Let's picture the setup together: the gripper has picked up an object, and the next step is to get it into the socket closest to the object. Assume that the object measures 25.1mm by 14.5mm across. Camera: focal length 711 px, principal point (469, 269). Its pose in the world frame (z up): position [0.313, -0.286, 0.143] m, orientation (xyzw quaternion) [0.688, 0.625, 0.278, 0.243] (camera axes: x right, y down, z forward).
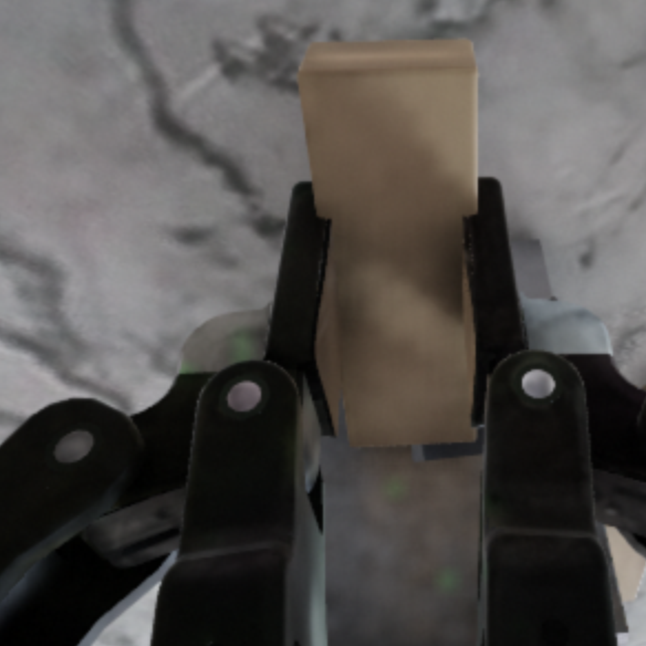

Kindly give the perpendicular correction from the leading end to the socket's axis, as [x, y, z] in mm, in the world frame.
[-0.2, 12.1, -0.8]
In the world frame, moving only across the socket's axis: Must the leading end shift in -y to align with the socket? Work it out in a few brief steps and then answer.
Move right ≈ 12.1 mm, along [-0.02, 0.99, -0.10]
Move away from the camera ≈ -0.4 mm, along [0.00, -0.10, -1.00]
y: 12.1 × 0.99 + -0.4 × -0.1 = 12.0 mm
Answer: No
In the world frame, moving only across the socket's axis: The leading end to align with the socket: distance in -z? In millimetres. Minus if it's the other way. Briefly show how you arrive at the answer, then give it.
Move right ≈ 12.1 mm, along [-0.02, 0.99, -0.10]
Move away from the camera ≈ -0.4 mm, along [0.00, -0.10, -1.00]
z: 12.1 × -0.1 + -0.4 × -1.0 = -0.8 mm
Answer: 0.8
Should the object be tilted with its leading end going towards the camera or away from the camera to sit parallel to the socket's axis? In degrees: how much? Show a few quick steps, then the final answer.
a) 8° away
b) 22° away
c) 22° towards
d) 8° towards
Leading end at (413, 419)
50 mm back along its center line: (399, 205)
If it were straight, that would be at (370, 235)
The difference has a component of 28.2 px away from the camera
At about 3.87 px/mm, that's 28.2 / 3.87 = 7.3 mm
Its back end leans asin(7.3 / 50) = 8° that way, so its leading end points towards the camera
Answer: a
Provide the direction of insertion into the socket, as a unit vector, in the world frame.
[1.00, 0.02, 0.00]
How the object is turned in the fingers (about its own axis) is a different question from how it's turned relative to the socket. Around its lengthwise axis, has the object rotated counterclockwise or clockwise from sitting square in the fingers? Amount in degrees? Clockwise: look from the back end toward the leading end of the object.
0°
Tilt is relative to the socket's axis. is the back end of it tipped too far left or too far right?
right
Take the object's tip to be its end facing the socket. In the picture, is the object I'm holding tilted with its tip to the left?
Yes
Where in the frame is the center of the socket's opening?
(473, 422)
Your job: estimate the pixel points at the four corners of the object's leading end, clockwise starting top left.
(354, 397), (472, 392), (476, 443), (349, 449)
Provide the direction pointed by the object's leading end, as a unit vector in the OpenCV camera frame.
[0.00, 0.83, 0.56]
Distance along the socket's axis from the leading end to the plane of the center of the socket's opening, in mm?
4.6 mm
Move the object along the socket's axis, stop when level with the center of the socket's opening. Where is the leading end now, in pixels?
(416, 432)
